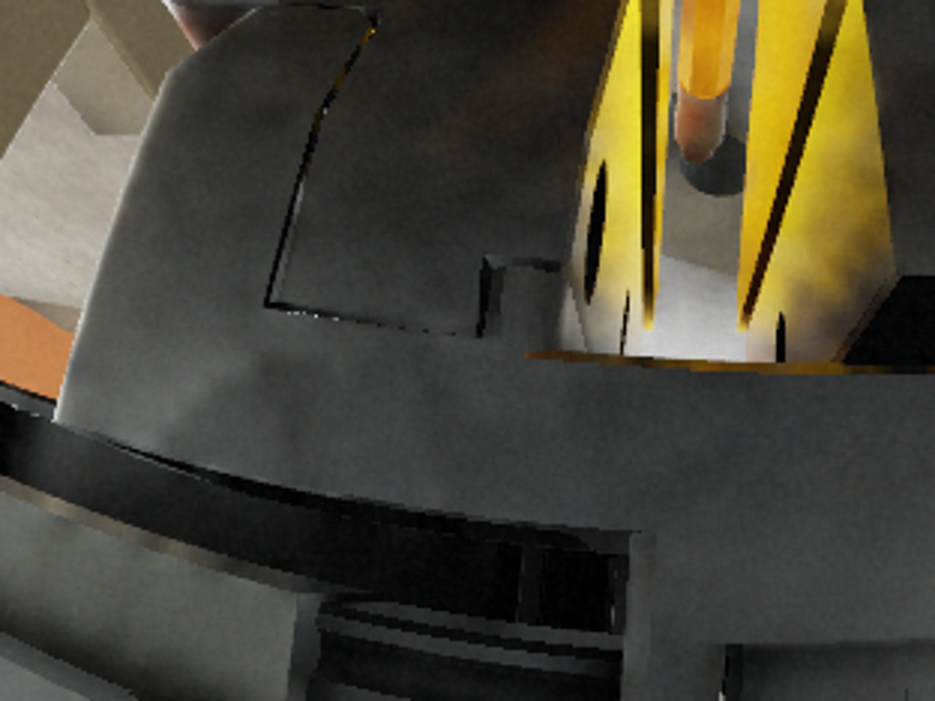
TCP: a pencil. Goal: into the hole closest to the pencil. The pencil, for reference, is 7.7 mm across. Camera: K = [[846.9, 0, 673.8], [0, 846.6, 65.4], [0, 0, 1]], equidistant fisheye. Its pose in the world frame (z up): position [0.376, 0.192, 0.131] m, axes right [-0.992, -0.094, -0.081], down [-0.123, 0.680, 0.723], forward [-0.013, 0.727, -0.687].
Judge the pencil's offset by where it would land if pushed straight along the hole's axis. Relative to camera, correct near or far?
Near
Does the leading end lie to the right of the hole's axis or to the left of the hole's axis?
Left
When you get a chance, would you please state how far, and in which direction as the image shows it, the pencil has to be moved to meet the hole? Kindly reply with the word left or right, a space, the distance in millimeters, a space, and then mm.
right 3.8 mm
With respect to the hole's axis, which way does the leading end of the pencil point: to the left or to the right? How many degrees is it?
Right, 4°
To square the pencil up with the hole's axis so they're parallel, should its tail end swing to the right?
Yes
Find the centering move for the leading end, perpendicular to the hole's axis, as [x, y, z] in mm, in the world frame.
[-3.6, 0.0, 1.8]
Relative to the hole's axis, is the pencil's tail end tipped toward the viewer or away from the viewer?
Away
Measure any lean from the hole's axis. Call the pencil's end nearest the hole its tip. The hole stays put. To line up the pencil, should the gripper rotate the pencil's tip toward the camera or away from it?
Rotate the tip 4° away from the camera.
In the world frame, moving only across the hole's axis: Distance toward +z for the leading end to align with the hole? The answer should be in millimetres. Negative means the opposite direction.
+1.8
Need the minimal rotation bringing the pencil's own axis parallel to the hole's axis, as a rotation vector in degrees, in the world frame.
[-4, 0, -3]
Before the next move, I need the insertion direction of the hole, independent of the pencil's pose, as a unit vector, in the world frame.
[0.00, 1.00, 0.00]
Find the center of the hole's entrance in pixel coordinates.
[718, 164]
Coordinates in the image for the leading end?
[697, 151]
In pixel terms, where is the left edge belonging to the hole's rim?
[679, 156]
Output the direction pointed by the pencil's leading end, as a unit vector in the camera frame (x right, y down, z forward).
[-0.04, 0.74, 0.68]
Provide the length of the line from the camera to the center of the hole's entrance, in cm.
13.6 cm
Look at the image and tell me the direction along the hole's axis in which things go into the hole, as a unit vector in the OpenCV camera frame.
[-0.09, 0.68, 0.73]
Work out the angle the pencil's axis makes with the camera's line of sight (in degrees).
42°
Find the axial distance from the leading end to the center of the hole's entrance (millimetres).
0.2 mm
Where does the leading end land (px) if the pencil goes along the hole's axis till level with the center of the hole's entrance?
[696, 152]
